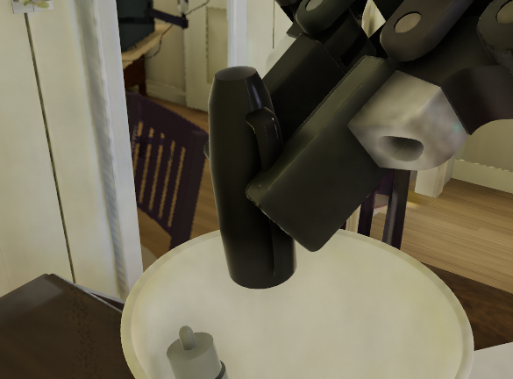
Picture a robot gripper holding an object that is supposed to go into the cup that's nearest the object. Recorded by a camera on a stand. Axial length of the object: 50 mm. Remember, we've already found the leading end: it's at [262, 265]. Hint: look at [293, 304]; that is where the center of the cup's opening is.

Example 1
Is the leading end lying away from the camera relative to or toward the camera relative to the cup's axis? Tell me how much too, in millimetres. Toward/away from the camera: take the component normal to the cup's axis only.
Toward, 4.9 mm
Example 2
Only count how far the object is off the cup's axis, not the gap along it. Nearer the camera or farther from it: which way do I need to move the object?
Farther from it.
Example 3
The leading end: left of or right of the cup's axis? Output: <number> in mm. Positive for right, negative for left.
-8.1
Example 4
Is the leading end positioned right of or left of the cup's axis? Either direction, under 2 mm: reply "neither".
Left
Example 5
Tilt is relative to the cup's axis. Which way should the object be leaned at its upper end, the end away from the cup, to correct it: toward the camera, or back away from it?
Back away from it
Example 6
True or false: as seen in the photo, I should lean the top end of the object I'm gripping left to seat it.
False
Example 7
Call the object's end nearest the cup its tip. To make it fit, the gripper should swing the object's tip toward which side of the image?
Left
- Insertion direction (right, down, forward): [0.00, 0.90, 0.44]
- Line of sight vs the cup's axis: 52°
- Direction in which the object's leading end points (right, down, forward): [0.11, 0.85, 0.51]
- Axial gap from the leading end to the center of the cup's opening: 15.4 mm
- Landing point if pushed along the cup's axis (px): [262, 315]
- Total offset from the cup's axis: 9.5 mm
